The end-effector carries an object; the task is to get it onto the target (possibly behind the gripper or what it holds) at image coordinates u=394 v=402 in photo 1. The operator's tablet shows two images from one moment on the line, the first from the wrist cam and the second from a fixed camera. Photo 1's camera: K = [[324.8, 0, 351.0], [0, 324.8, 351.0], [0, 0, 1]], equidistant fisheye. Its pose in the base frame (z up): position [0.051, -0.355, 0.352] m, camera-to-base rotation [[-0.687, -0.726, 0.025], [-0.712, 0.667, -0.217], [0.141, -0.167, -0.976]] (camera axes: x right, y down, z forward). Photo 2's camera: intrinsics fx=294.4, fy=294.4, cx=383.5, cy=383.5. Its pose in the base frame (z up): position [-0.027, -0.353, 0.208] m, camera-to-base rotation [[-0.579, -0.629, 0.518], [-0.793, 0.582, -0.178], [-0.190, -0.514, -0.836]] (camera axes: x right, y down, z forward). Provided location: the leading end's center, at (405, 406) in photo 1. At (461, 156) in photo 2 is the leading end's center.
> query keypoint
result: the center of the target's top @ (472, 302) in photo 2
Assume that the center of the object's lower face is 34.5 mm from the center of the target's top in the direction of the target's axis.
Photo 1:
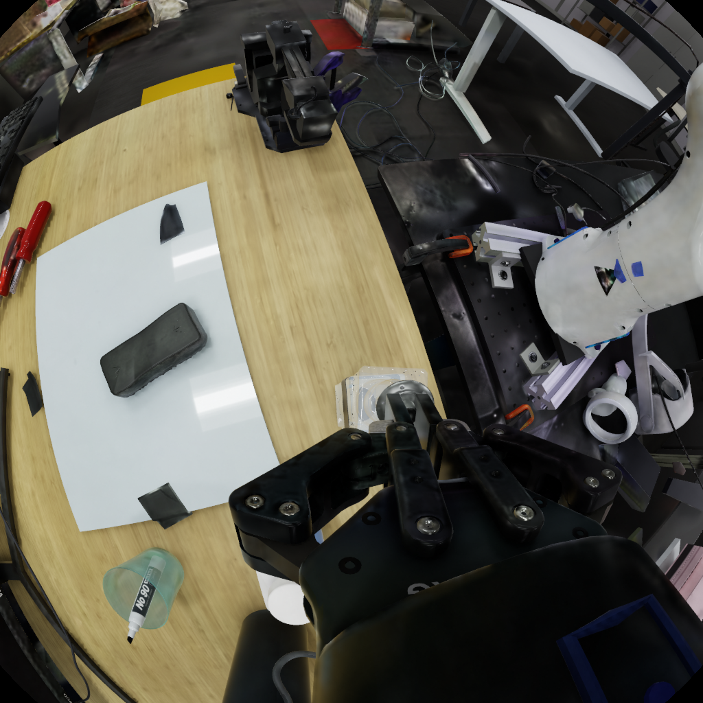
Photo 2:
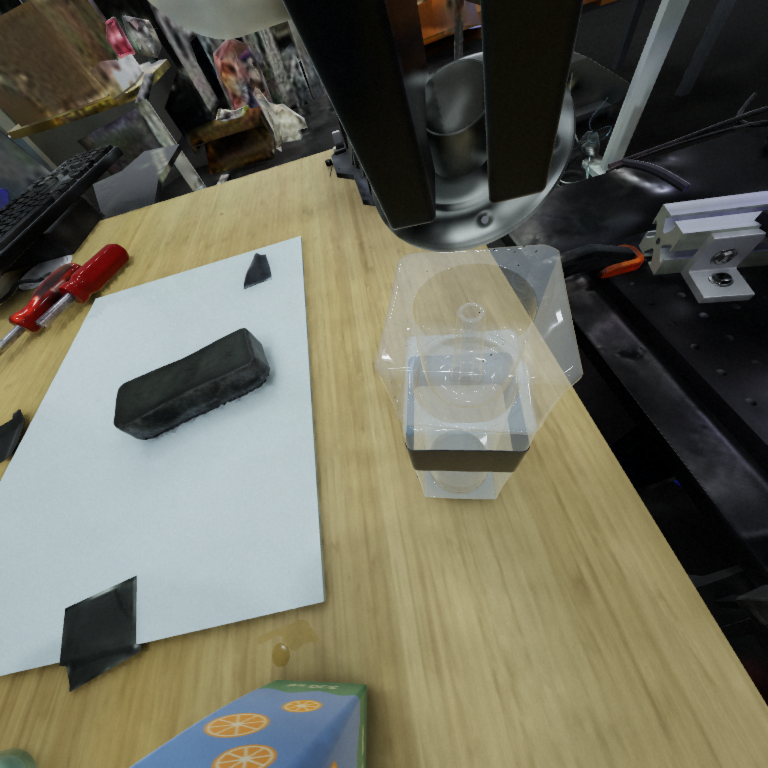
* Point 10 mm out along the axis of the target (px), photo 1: (399, 402)
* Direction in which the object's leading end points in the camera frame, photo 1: [0.00, -0.32, 0.95]
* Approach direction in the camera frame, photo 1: [-0.14, 0.17, 0.98]
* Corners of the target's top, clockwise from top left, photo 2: (398, 251), (559, 240), (587, 380), (371, 372)
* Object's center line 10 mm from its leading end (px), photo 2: (454, 97)
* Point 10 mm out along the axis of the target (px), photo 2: (474, 270)
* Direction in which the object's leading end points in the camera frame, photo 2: [0.35, 0.04, 0.94]
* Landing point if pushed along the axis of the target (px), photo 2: (457, 309)
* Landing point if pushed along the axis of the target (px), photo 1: (389, 406)
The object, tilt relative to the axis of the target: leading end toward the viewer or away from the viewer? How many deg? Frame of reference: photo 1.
Away, 8°
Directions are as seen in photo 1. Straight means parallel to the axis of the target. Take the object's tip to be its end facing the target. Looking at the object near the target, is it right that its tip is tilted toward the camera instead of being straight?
No
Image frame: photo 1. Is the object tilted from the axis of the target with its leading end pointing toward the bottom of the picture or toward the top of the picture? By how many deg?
Up, 29°
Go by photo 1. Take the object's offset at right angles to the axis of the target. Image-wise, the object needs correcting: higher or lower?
Higher
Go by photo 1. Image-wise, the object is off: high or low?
Low
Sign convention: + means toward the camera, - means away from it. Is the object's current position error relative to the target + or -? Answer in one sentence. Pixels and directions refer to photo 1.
The error is +.
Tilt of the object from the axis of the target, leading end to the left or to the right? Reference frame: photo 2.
Right
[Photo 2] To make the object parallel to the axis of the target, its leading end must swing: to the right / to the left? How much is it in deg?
Left, 6°
